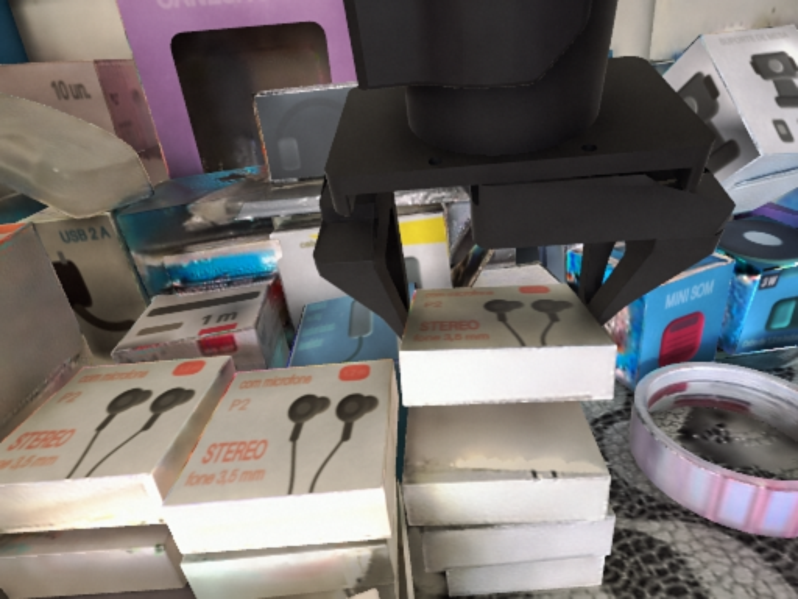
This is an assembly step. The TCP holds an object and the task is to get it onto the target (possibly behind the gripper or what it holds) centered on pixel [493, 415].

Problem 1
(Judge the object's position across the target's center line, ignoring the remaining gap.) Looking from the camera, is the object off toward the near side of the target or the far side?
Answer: Far side
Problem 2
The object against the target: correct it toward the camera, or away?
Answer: toward the camera
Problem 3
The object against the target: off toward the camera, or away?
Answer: away
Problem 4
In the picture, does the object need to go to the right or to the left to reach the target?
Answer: It needs to go to the left.
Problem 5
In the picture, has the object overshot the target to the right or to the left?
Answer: It has overshot to the right.
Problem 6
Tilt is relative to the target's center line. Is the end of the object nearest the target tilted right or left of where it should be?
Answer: left
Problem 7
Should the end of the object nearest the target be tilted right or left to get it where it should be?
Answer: right
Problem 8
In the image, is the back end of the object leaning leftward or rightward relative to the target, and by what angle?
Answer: Rightward, 2°
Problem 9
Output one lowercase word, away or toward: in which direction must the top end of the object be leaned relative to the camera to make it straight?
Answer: toward
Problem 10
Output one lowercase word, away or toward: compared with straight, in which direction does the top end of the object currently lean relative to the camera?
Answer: away
